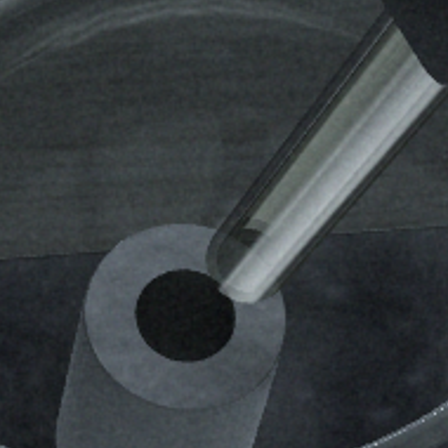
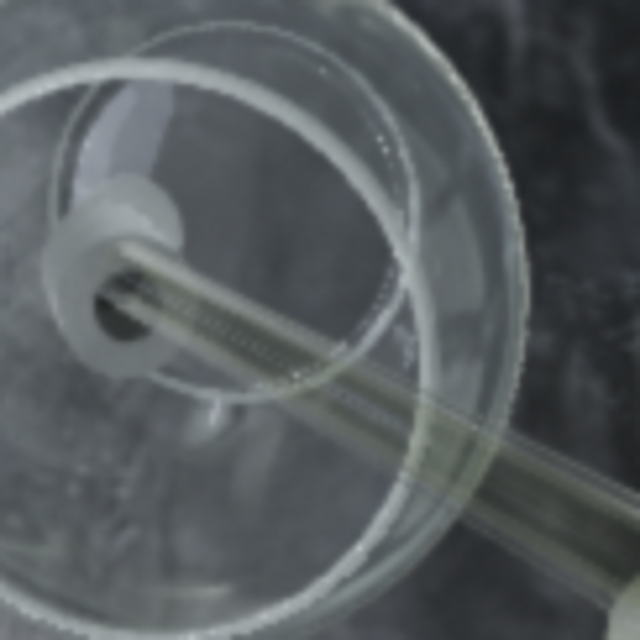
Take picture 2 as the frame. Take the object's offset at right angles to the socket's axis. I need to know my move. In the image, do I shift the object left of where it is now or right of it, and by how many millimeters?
Right of it, 2 mm

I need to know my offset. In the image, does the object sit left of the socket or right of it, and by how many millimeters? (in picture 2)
Left of it, 2 mm

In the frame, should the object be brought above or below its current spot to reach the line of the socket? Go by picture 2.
Below

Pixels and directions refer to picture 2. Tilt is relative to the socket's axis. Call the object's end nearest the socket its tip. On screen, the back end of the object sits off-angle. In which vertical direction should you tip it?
Up

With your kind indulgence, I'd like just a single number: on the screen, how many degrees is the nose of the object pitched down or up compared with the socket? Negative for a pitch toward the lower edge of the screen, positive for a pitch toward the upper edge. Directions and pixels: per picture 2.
+2°

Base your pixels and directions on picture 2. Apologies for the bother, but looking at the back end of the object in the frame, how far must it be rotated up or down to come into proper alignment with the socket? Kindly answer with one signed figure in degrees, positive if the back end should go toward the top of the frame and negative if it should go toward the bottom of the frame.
+2°

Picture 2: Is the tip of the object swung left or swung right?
It's swung left.
